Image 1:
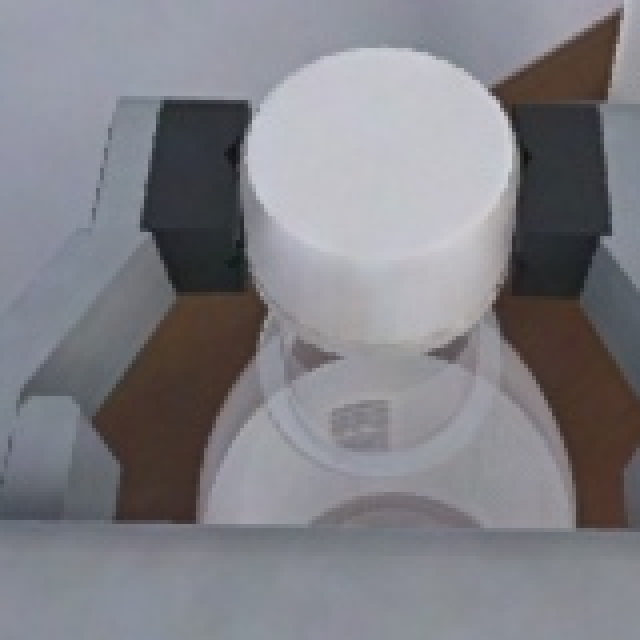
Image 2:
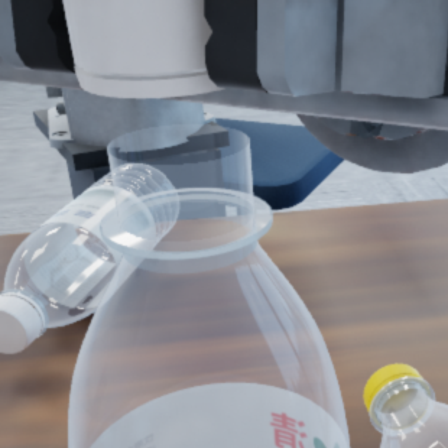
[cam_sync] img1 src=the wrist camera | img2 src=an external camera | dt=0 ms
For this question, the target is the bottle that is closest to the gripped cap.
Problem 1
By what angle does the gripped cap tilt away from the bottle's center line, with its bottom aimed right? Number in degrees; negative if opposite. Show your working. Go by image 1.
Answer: Bottom at (379, 240)
10 mm back along its center line: (379, 189)
If it were straight, that would be at (378, 191)
The difference has a component of 1.9 px right
At about 8.85 px/mm, that's 1.9 / 8.85 = 0.2 mm
Its tail end leans asin(0.2 / 10) = 1° that way, so its bottom points left
=> -1
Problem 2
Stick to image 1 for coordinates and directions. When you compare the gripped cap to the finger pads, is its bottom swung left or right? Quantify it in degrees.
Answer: 0 degrees
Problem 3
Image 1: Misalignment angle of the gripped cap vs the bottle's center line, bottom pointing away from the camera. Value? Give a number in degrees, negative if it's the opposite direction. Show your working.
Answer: If it were straight, the gripped cap would be seen about 32° from end-on
It's seen about 34° from end-on
Its tail end leans 34 - 32 = 2° away from the camera, so its bottom points towards the camera
=> -2
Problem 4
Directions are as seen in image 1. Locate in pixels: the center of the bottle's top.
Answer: (380, 350)
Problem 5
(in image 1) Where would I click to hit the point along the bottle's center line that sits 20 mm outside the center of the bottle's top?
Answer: (376, 271)
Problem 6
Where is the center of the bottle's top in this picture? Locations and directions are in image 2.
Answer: (188, 213)
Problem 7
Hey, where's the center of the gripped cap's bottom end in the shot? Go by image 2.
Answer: (170, 76)
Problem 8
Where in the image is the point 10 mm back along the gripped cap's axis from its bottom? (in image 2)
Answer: (161, 18)
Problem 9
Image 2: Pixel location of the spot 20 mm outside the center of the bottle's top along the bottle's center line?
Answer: (177, 113)
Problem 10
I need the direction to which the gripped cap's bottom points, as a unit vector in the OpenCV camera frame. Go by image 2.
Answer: [0.02, 0.88, 0.48]
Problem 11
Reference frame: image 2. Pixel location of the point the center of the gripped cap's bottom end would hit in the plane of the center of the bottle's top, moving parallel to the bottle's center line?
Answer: (185, 213)
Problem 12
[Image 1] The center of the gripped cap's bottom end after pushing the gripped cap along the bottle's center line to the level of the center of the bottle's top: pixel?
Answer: (383, 348)
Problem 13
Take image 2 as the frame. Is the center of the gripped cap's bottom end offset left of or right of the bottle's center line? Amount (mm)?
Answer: Left, 0.5 mm
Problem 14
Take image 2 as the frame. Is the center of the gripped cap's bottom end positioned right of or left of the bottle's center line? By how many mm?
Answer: Left, 0.5 mm
